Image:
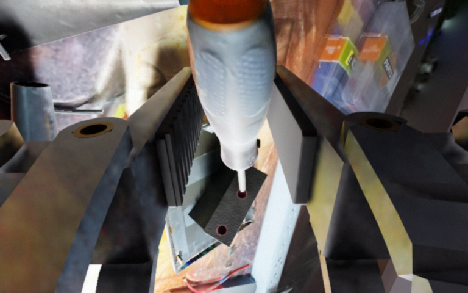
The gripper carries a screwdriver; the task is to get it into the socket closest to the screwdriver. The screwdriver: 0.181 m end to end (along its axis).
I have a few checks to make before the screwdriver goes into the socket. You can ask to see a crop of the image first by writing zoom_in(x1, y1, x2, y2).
zoom_in(190, 140, 290, 240)
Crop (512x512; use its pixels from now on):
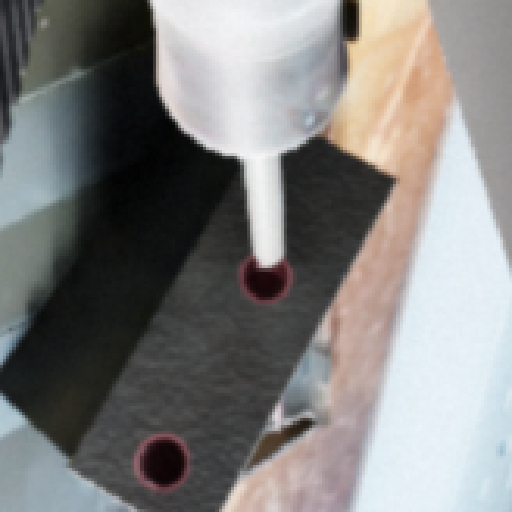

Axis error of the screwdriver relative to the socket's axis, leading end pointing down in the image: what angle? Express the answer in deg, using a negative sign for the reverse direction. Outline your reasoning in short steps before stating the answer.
Leading end at [269, 262]
50 mm back along its center line: [265, 161]
If it were straight, that would be at [287, 206]
The difference has a component of 45.5 px up in the image
At about 6.92 px/mm, that's 45.5 / 6.92 = 6.6 mm
Its back end leans asin(6.6 / 50) = 8° that way, so its leading end points down in the image
Final answer: 8

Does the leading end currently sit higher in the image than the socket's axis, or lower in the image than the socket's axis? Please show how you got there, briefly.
Leading end at [269, 262], socket at [265, 277]
Gap along the axis ≈ 2.5 mm
Pushed straight in, it lands at [269, 265]
Its miss has a component of 12.1 px up in the image
Scale that way ≈ 5.6 px/mm
Offset = 12.1 / 5.6 = 2.2 mm
Final answer: higher
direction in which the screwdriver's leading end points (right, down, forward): [0.04, 0.45, 0.89]
